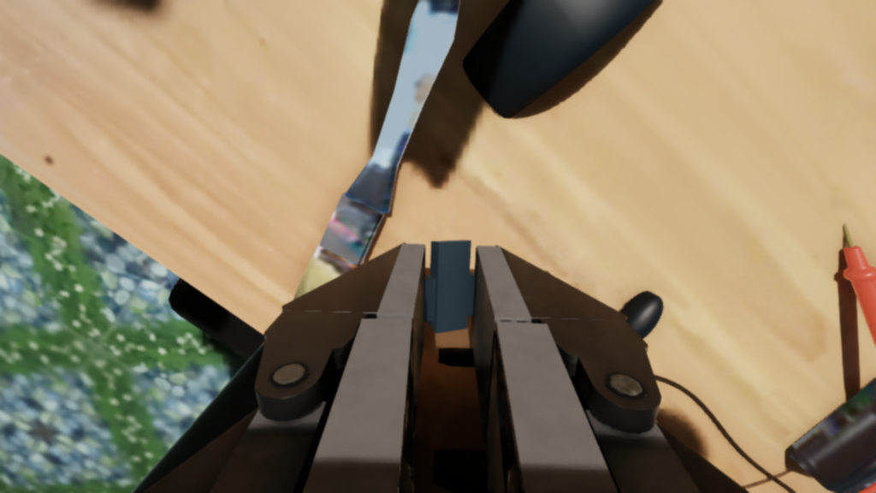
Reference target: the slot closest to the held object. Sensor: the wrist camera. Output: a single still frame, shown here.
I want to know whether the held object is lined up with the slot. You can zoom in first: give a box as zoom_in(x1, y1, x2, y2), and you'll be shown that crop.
zoom_in(340, 210, 590, 460)
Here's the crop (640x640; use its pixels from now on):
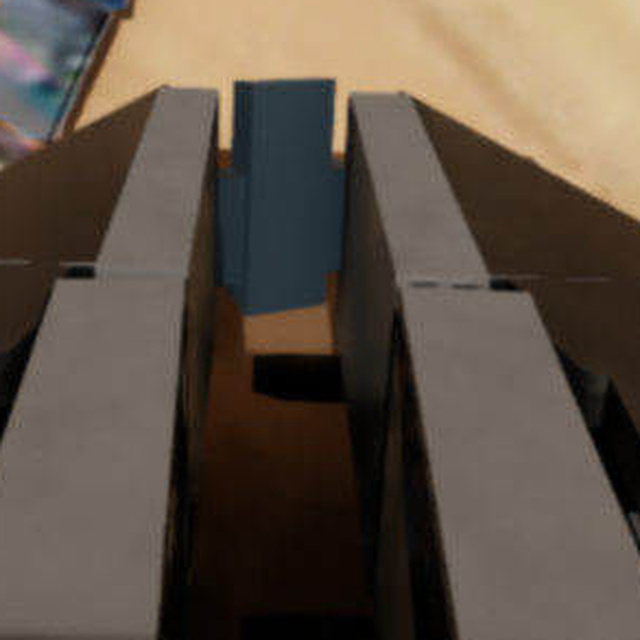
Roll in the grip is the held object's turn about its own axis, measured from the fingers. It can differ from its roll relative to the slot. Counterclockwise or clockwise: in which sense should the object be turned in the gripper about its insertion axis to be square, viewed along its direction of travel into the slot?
Clockwise
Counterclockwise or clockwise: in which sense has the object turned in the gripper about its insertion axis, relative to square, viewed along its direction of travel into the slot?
Counterclockwise
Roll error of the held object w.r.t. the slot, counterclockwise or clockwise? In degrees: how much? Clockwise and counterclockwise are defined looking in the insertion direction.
counterclockwise, 25°
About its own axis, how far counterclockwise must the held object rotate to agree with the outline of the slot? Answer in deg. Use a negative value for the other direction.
-25
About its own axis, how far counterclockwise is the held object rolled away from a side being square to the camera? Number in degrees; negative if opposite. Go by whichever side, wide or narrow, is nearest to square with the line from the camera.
+26
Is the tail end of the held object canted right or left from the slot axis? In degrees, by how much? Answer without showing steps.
0°
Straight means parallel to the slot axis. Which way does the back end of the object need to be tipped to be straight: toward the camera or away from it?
The back end needs to be tipped toward the camera.
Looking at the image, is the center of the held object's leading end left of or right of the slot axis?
left
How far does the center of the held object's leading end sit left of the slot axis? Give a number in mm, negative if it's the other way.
+6.7
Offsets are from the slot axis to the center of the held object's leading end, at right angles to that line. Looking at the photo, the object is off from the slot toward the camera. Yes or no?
Yes
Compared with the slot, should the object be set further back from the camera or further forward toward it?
Further back
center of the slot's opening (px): (333, 377)
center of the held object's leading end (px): (275, 301)
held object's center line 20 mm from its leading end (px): (281, 115)
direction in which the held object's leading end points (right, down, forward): [-0.02, 0.98, 0.18]
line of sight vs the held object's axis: 67°
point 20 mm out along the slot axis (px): (341, 221)
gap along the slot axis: 13.6 mm
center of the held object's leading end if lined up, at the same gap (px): (338, 273)
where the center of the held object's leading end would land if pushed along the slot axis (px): (273, 410)
